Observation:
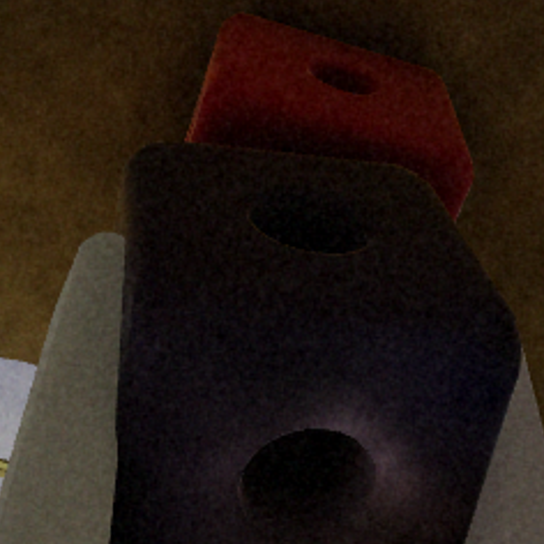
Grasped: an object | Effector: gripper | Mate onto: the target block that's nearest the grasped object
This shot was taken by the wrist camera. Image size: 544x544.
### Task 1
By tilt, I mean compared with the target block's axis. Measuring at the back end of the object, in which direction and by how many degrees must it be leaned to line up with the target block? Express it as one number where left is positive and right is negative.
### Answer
+11.4°
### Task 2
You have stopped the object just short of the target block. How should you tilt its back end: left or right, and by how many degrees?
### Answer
Left, 11.4°
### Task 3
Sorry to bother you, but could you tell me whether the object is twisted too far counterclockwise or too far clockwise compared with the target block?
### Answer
Counterclockwise
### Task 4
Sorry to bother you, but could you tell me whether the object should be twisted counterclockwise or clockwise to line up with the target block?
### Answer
Clockwise
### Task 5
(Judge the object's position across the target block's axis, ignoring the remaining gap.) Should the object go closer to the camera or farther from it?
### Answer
Closer
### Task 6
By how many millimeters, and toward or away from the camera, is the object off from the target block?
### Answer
1.1 mm away from the camera.
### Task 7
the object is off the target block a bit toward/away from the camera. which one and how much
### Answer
away, 1.1 mm
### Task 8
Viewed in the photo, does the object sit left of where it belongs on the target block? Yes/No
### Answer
Yes
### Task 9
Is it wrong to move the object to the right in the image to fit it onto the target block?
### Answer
No
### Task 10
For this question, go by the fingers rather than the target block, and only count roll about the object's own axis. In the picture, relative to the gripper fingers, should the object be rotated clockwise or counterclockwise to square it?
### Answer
It should be rotated clockwise.
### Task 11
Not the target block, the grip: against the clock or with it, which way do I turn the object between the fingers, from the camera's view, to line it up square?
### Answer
with
